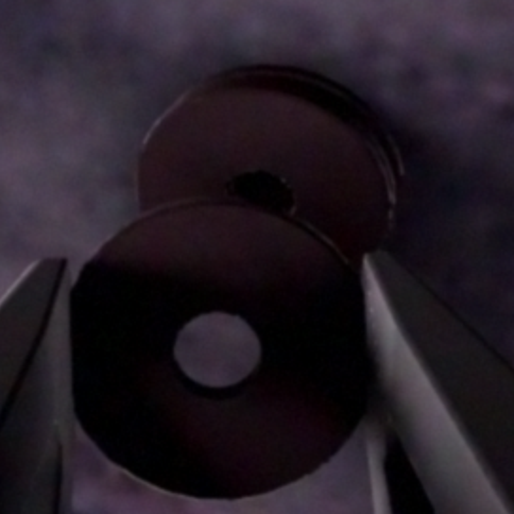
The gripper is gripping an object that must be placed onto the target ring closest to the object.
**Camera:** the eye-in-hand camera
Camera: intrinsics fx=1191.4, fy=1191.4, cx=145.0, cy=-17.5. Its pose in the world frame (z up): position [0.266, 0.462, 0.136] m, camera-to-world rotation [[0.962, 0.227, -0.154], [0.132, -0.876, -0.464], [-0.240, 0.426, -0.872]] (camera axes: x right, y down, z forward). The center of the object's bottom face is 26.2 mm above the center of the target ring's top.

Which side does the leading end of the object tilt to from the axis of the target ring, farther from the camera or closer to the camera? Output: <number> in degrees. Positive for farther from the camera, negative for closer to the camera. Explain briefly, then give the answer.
If it were straight, the object would be seen about 44° from end-on
It's seen about 25° from end-on
Its rear end leans 44 - 25 = 19° closer to the camera, so its leading end points farther from the camera
Answer: 19
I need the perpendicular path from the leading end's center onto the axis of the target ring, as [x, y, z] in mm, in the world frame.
[0.2, -2.4, 0.0]
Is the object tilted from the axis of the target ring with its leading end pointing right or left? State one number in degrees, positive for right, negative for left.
-8
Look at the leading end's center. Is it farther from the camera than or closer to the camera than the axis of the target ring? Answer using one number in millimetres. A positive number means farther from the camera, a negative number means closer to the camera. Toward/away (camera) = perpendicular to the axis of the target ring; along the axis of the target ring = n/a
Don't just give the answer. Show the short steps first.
Leading end at [217, 345], target ring at [258, 202]
Gap along the axis ≈ 26.2 mm
Pushed straight on, it lands at [260, 184]
Its miss has a component of 17.1 px closer to the camera
Scale that way ≈ 7.17 px/mm
Offset = 17.1 / 7.17 = 2.4 mm
Answer: -2.4
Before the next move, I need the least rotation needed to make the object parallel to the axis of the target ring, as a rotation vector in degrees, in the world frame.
[19, -9, 0]
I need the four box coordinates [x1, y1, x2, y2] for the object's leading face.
[61, 194, 374, 490]
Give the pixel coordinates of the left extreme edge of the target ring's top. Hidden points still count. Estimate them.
[134, 165]
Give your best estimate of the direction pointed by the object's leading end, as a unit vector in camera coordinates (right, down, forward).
[0.04, -0.14, 0.99]
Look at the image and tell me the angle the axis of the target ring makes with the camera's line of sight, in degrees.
37
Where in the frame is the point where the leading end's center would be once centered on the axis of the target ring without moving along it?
[215, 364]
